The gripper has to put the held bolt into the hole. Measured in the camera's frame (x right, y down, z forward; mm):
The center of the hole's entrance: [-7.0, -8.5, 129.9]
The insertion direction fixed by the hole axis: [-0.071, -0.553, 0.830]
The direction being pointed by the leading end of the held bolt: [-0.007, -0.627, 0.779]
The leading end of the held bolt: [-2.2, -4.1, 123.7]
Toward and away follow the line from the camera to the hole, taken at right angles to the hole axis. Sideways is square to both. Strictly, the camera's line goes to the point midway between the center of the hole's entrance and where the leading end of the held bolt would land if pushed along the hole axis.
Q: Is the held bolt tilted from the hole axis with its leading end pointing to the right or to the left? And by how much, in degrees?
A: Right, 4°
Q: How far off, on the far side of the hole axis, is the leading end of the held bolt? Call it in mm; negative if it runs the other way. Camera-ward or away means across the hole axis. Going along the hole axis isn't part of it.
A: 0.4
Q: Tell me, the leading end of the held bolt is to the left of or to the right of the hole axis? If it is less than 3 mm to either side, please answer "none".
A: Right
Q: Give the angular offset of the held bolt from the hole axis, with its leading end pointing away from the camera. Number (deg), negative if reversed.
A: -5
